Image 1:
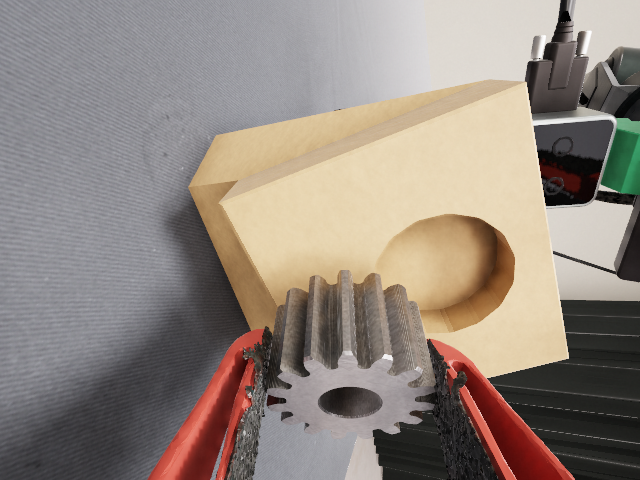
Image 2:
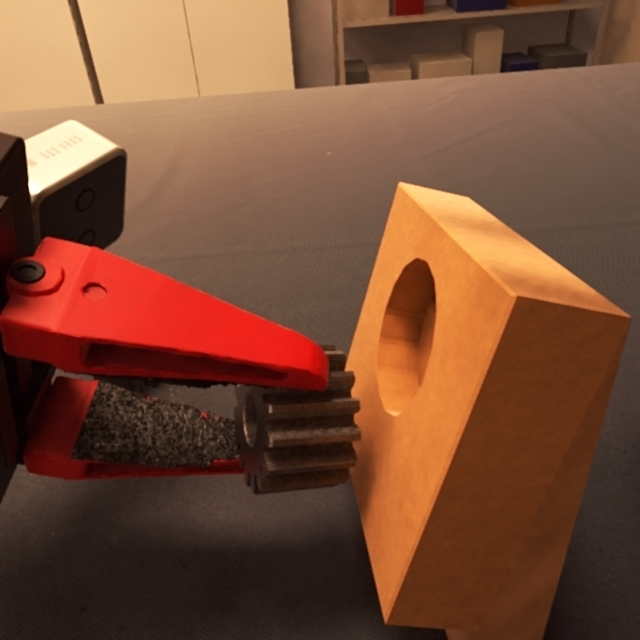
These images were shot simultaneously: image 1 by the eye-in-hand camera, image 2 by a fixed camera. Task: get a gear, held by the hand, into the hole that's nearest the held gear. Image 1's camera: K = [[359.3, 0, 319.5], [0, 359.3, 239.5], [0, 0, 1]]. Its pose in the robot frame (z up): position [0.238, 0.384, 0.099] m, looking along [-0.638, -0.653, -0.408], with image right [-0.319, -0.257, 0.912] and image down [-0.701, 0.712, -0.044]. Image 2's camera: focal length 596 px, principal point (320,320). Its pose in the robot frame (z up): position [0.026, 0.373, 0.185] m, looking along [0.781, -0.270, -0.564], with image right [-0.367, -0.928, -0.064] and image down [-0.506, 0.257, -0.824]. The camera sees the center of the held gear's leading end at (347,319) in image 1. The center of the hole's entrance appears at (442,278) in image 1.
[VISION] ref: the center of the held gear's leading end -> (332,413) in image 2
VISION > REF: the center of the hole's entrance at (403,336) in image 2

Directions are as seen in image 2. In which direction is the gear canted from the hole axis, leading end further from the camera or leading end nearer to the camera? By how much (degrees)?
Further, 9.3 degrees

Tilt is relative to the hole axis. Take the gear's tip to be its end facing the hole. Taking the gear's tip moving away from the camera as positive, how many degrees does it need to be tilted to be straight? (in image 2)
-9.3°

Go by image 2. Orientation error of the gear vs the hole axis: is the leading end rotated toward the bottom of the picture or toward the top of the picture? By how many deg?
Up, 10.0 degrees

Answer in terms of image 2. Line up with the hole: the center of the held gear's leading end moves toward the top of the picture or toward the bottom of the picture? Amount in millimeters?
Up, 25.1 mm

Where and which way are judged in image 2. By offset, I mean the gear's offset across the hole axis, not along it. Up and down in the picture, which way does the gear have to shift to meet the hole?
Up

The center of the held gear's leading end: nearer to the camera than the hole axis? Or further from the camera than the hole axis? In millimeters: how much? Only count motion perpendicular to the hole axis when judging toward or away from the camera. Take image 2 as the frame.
Further, 18.4 mm
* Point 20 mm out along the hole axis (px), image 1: (462,318)
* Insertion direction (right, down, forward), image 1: [0.04, -0.43, 0.90]
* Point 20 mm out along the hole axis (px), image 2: (333,324)
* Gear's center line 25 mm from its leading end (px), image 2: (251,418)
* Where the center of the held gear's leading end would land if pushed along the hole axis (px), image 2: (370,419)
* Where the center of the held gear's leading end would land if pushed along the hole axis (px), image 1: (346,296)

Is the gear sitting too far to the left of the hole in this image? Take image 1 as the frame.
Yes
